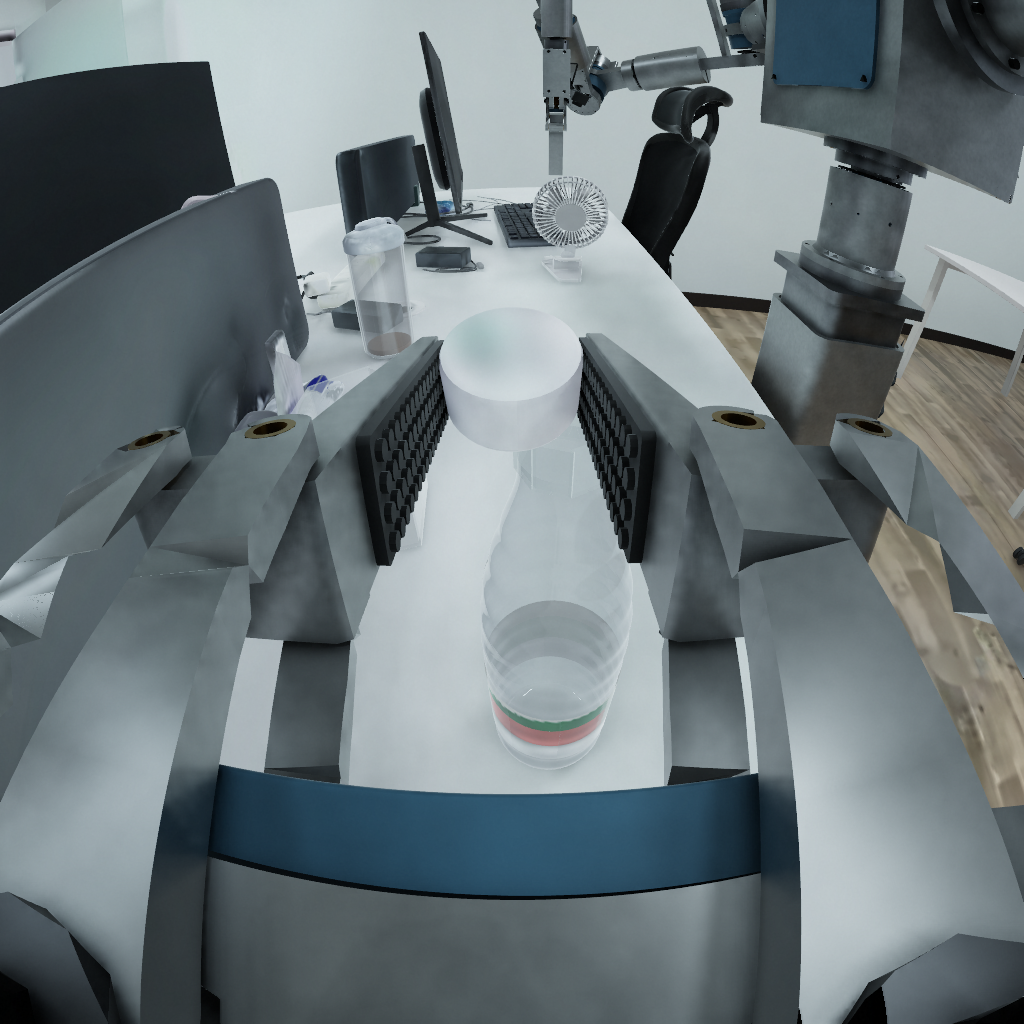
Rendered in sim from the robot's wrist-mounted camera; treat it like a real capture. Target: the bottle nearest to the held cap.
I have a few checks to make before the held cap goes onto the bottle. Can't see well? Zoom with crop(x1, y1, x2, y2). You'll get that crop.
crop(340, 290, 670, 620)
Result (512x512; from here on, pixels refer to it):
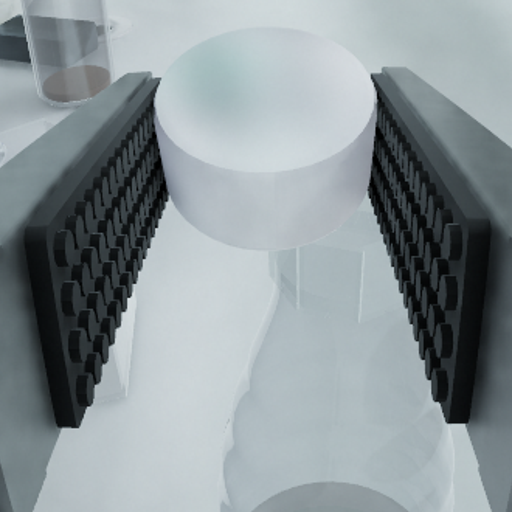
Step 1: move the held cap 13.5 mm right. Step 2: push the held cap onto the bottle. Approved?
No. Tilt the held cap's top 16° away from the camera, pivoting on its leading end. Then make that move, and guide it straight on.
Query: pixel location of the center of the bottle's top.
x=348, y=201
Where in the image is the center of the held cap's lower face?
x=268, y=175
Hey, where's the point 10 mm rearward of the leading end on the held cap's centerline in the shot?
x=266, y=132
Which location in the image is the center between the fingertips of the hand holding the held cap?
x=267, y=132
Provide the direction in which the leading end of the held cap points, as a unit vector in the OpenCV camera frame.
[0.03, 0.50, 0.87]
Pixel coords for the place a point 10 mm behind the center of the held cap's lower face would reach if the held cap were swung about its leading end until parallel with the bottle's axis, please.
x=266, y=122
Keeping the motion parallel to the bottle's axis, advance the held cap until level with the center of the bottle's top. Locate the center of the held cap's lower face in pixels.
x=268, y=204
